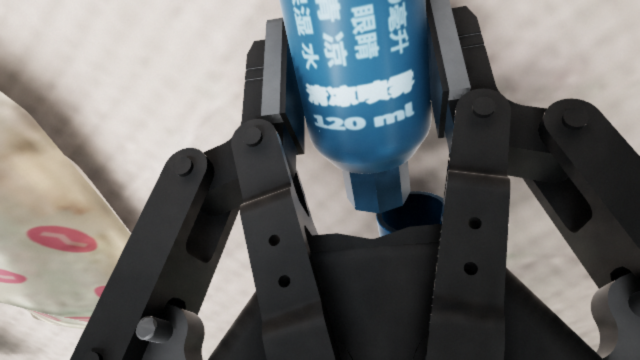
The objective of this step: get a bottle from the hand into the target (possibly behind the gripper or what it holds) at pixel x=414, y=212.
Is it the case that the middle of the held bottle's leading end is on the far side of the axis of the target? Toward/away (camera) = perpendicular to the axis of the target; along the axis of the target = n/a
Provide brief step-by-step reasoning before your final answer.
Leading end at [378, 194], target at [414, 212]
Gap along the axis ≈ 11.0 mm
Pushed straight in, it lands at [381, 219]
Its miss has a component of 4.9 px towards the camera
Scale that way ≈ 1.66 px/mm
Offset = 4.9 / 1.66 = 3.0 mm
Answer: no
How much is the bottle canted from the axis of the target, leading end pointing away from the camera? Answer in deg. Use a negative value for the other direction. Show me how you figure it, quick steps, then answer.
Leading end at [378, 194]
50 mm back along its center line: [359, 56]
If it were straight, that would be at [363, 55]
The difference has a component of 0.0 px towards the camera
At about 1.01 px/mm, that's 0.0 / 1.01 = 0.0 mm
Its tail end leans asin(0.0 / 50) = 0° that way
Answer: 0
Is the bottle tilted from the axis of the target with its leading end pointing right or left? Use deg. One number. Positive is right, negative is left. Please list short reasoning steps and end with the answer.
Leading end at [378, 194]
50 mm back along its center line: [359, 56]
If it were straight, that would be at [363, 55]
The difference has a component of 4.2 px left
At about 3.42 px/mm, that's 4.2 / 3.42 = 1.2 mm
Its tail end leans asin(1.2 / 50) = 1° that way, so its leading end points right
Answer: 1
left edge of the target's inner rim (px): [381, 214]
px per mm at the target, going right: 2.8
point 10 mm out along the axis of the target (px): [412, 189]
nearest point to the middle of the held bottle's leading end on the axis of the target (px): [412, 187]
